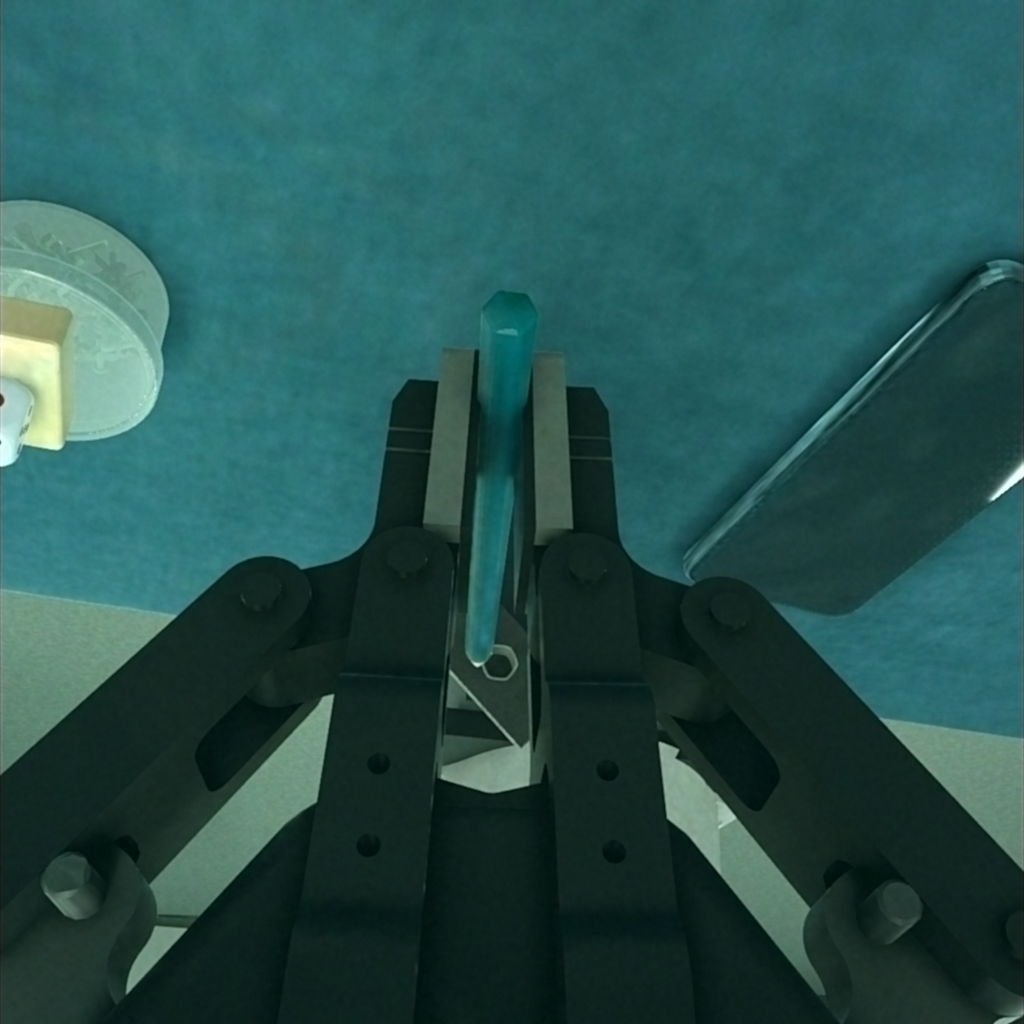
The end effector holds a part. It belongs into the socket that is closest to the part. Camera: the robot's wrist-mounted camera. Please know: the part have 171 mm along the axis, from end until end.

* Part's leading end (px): (477, 666)
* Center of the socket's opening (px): (499, 662)
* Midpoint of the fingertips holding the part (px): (498, 420)
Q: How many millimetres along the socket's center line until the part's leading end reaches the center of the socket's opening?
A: Can't tell exactly when looking along the axis: roughly 0 to 13 mm. A look from the side would help.
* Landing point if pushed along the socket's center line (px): (477, 666)
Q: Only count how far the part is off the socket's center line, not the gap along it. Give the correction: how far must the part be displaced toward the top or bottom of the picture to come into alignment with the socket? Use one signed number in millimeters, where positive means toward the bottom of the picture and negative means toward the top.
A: -1.3 mm
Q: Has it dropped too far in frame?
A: Yes
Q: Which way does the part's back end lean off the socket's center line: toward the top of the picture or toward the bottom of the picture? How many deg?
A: Up, 11°
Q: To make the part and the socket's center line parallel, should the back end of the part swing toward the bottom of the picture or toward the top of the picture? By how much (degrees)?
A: Down, 11°
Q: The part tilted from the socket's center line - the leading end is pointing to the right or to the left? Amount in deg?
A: Left, 1°
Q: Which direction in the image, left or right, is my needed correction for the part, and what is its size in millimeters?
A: Right, 6.2 mm
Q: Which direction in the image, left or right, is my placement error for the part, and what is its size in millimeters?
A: Left, 6.2 mm
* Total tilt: 12°
